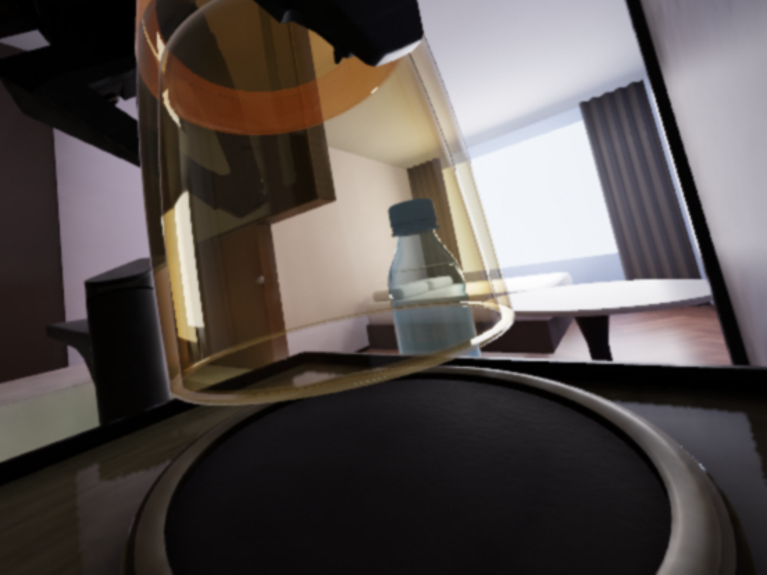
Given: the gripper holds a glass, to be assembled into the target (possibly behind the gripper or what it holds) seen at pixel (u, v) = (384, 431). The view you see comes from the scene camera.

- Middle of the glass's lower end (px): [340, 340]
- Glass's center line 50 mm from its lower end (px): [296, 136]
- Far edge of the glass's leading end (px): [341, 320]
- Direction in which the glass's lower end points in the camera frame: [0.21, 0.97, -0.12]
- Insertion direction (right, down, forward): [0.16, 0.98, -0.12]
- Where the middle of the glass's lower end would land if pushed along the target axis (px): [353, 425]

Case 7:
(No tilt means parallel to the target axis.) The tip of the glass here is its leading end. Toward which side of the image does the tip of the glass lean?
Right

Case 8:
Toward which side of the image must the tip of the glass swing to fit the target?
Left

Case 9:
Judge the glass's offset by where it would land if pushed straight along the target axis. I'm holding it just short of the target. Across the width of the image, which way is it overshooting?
To the left.

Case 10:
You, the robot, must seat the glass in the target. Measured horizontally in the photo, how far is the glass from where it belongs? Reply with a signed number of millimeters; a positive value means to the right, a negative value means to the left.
-6.2 mm

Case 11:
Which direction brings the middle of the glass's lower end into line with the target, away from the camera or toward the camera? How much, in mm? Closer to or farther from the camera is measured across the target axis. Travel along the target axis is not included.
Toward, 5.0 mm

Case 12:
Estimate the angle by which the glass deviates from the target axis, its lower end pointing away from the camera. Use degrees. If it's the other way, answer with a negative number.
0
